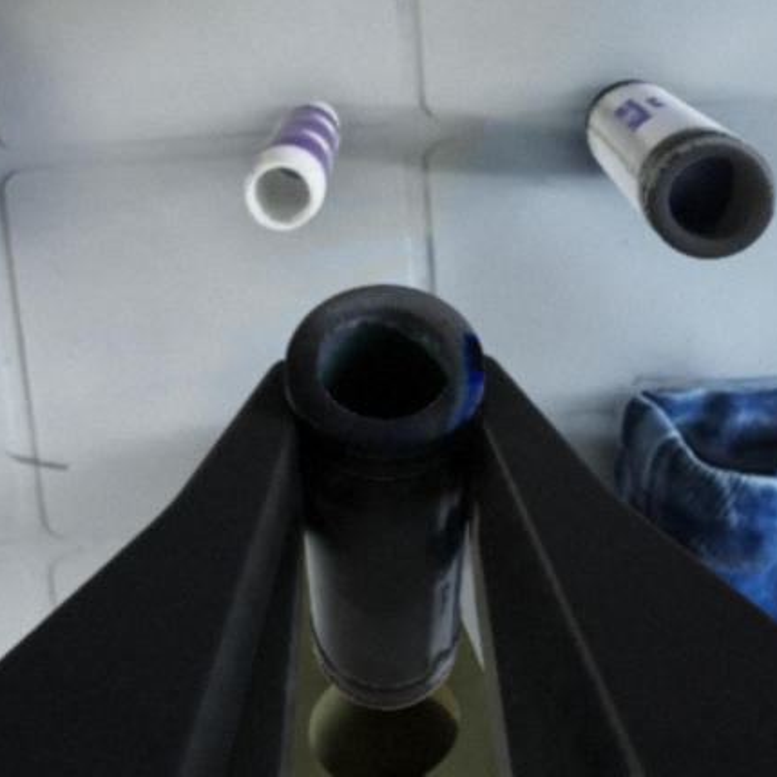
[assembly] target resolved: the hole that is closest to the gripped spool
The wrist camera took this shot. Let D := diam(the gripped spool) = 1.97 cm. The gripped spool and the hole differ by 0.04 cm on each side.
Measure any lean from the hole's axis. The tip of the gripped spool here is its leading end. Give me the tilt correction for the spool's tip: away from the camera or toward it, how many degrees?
Toward the camera, 27.7°
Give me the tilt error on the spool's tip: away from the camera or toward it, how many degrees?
Away from the camera, 27.7°
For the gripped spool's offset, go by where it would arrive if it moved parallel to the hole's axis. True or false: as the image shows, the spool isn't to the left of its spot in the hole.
True
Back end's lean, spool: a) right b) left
a
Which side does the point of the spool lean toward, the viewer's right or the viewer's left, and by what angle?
The viewer's left, 2.9°
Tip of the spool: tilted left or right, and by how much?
Left by 2.9°
